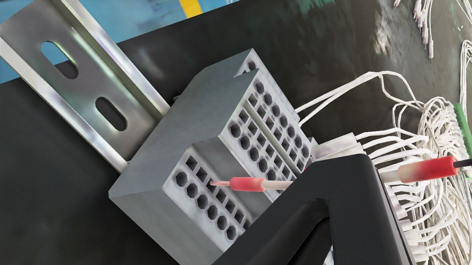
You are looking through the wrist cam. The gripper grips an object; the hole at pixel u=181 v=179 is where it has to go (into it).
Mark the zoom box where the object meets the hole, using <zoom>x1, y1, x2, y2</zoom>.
<zoom>170, 120, 310, 260</zoom>
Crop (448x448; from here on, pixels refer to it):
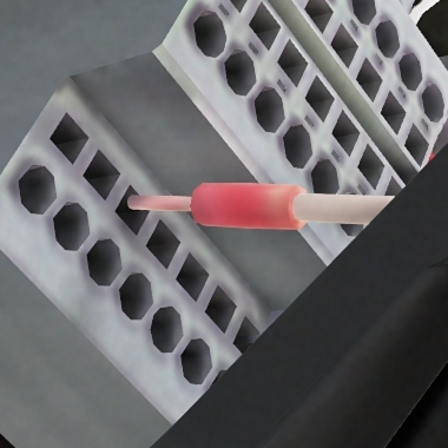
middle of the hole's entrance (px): (36, 189)
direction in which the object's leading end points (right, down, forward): [-0.71, 0.16, 0.68]
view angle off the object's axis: 42°
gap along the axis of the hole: 1.6 mm
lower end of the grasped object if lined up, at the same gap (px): (48, 186)
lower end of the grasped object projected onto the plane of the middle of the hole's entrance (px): (119, 205)
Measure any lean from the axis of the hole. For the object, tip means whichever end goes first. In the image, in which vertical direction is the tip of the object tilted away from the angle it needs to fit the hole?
Up
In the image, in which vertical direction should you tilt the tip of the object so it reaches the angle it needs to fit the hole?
Down
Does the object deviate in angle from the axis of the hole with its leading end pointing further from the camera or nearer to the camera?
further
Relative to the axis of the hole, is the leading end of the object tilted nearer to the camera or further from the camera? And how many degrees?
further, 3°
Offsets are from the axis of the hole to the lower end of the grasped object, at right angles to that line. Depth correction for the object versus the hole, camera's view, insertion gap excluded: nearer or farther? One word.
nearer
